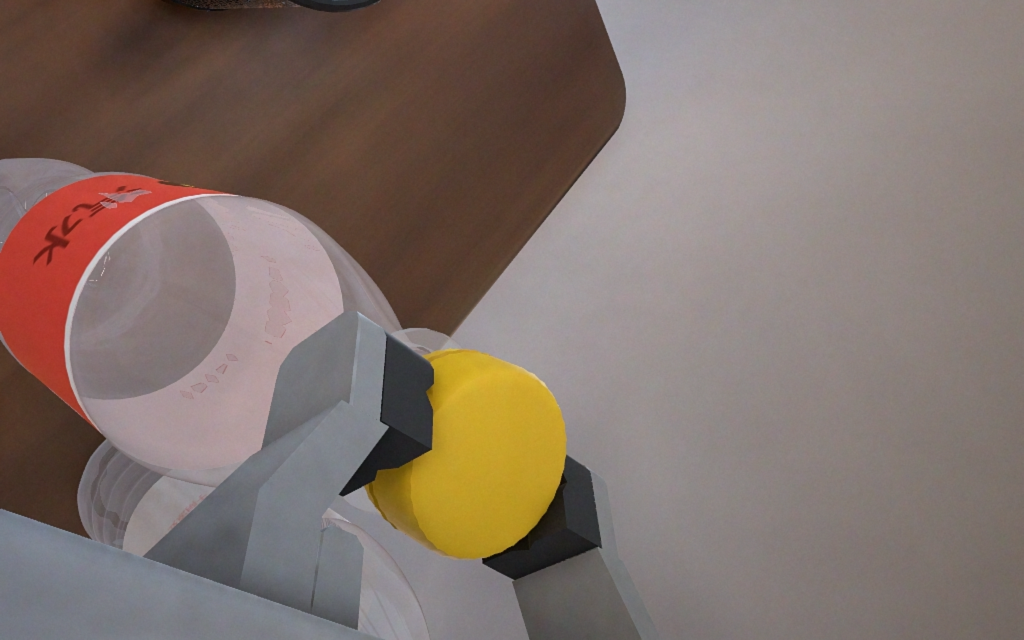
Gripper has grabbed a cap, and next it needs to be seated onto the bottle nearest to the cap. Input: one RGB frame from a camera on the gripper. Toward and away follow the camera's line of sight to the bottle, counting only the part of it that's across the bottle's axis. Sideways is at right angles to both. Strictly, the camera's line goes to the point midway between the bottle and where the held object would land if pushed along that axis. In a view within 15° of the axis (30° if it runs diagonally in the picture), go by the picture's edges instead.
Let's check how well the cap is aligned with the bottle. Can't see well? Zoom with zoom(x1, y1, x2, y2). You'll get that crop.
zoom(180, 210, 550, 580)
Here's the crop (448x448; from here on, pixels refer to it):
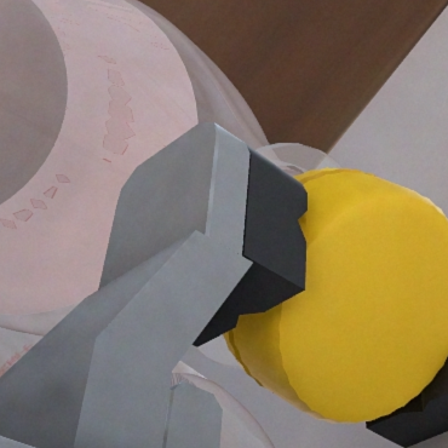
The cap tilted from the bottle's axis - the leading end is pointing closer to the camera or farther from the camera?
farther
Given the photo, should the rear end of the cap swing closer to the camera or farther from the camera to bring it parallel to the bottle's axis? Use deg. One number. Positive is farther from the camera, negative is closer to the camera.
10
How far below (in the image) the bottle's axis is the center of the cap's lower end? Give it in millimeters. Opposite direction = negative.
0
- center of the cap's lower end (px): [320, 278]
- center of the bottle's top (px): [279, 259]
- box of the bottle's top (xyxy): [180, 147, 364, 370]
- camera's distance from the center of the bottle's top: 13.2 cm
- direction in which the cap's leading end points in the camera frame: [-0.61, -0.15, 0.78]
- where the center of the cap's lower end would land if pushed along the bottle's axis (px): [279, 259]
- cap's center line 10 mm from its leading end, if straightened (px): [371, 303]
